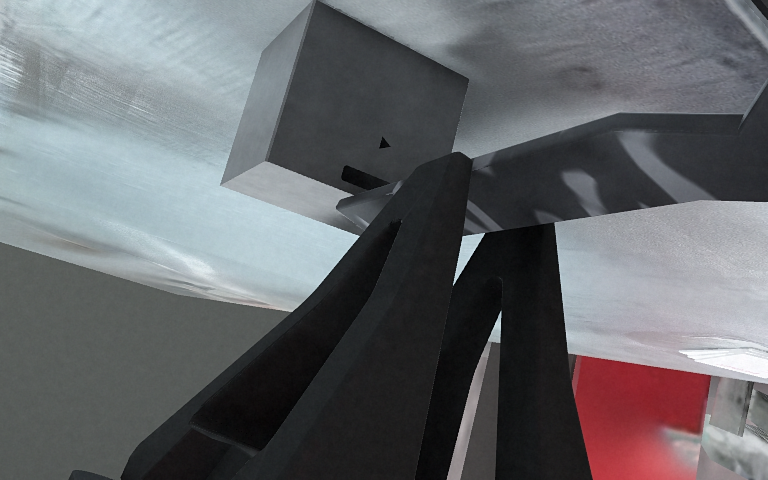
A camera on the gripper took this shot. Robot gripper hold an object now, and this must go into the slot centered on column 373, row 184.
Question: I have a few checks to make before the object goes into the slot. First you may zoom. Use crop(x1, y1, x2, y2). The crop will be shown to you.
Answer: crop(270, 90, 540, 360)
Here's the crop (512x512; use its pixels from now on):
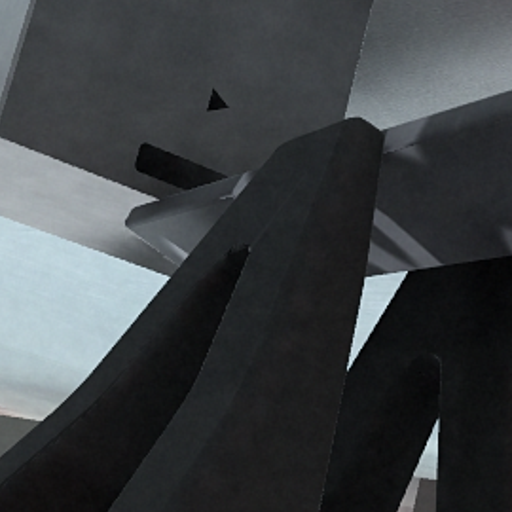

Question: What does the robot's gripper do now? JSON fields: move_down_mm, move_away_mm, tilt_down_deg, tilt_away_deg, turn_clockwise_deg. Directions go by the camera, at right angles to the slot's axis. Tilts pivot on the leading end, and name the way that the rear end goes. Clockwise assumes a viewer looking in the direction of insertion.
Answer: {"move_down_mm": -9.4, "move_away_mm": 8.0, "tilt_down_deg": 1, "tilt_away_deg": 0, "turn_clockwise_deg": -16}

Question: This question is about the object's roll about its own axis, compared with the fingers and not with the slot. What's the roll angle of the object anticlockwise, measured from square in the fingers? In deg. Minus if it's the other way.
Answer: -6

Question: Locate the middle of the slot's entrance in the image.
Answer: (196, 178)

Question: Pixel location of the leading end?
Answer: (180, 253)

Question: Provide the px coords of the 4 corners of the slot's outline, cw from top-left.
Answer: (141, 140), (255, 187), (248, 215), (133, 169)

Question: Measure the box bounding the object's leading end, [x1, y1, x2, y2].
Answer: [121, 204, 237, 301]

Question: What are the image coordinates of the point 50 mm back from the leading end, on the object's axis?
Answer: (400, 203)

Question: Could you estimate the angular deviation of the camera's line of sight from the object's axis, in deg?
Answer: 27°

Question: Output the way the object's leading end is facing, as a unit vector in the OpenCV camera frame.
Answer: [-0.46, 0.08, 0.88]

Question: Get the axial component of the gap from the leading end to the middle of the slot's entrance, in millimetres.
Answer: 6 mm

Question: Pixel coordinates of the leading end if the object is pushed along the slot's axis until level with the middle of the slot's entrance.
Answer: (163, 257)

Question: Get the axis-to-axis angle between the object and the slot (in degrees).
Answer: 1°
